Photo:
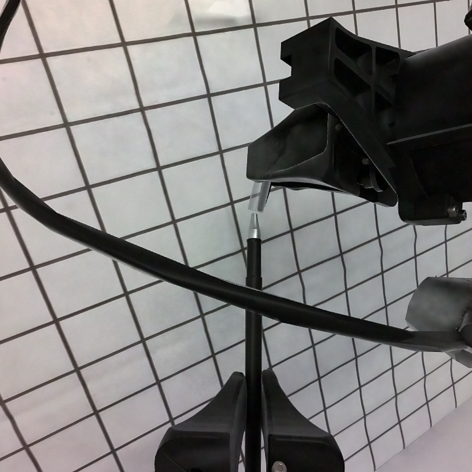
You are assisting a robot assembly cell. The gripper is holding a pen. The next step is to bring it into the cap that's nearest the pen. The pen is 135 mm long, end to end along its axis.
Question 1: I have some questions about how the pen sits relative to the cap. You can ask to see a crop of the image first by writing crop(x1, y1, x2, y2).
crop(190, 180, 290, 280)
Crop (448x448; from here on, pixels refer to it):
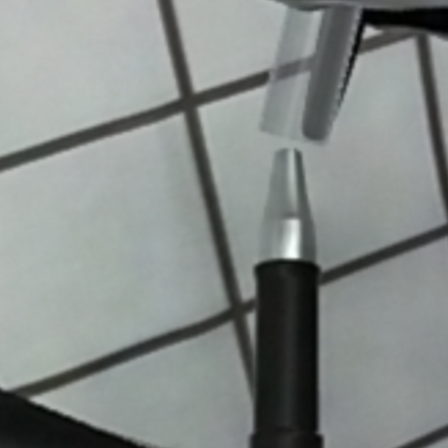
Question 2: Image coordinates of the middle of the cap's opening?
(292, 139)
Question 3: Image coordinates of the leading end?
(287, 151)
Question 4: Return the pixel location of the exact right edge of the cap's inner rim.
(325, 146)
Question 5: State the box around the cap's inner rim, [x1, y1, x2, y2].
[259, 131, 325, 146]
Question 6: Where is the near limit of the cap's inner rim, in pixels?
(292, 139)
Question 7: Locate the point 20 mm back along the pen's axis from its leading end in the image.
(286, 302)
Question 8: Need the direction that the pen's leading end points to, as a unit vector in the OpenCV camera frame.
[0.02, -0.97, 0.25]
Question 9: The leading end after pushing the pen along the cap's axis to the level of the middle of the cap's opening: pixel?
(290, 139)
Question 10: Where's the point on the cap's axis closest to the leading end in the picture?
(289, 150)
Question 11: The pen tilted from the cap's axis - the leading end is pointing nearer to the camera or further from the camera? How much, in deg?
further, 20°
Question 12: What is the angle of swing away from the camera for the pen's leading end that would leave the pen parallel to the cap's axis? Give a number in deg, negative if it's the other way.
-20
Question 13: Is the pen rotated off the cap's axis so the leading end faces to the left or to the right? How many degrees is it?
left, 13°
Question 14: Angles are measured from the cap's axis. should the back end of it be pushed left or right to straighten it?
left
